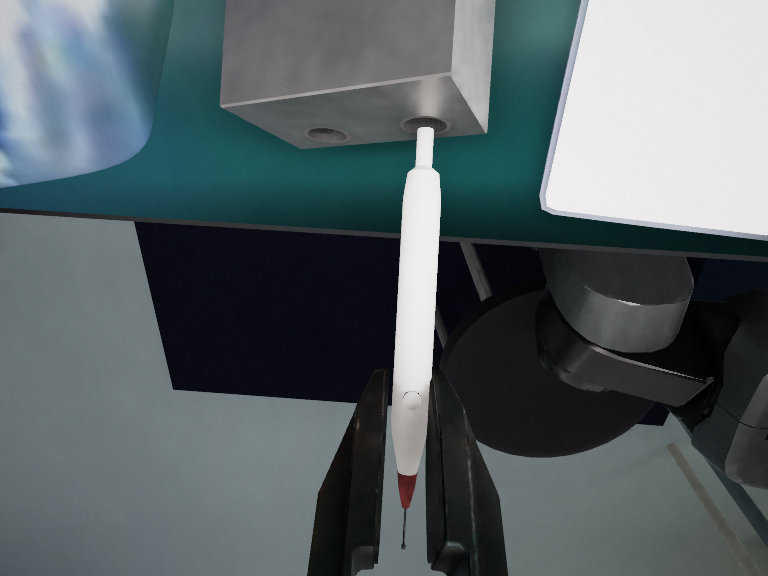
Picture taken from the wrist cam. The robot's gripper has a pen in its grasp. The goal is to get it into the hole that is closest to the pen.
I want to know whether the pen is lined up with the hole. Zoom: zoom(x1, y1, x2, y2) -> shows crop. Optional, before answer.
zoom(350, 50, 550, 250)
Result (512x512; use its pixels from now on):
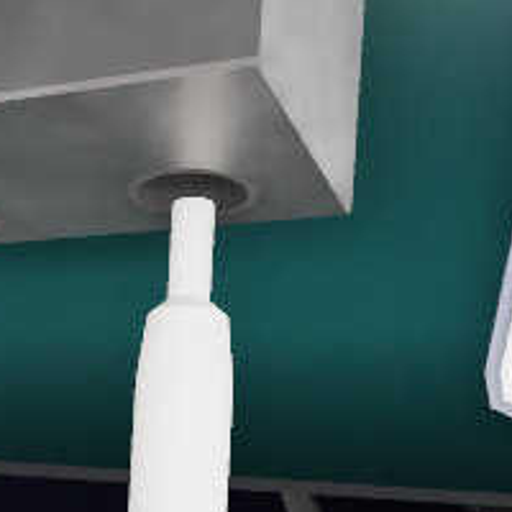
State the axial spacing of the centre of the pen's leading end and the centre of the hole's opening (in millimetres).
0.6 mm
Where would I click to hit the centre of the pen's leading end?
[193, 204]
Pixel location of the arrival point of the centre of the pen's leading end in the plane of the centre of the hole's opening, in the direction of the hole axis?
[194, 200]
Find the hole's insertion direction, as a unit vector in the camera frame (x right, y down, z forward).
[0.06, -1.00, 0.00]
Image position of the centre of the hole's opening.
[192, 193]
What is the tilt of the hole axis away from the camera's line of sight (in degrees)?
70 deg
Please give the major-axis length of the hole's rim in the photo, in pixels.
112 px
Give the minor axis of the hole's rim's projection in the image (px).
40 px
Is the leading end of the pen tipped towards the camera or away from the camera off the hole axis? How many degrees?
Away, 1 deg
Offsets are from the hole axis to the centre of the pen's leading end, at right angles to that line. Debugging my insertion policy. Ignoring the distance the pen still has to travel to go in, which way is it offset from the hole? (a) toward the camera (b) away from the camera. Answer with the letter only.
b
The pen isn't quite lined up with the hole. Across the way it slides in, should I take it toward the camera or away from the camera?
toward
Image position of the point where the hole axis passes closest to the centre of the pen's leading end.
[192, 198]
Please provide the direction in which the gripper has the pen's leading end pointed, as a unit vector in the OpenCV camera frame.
[0.06, -1.00, 0.01]
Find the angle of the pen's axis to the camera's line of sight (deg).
70 deg
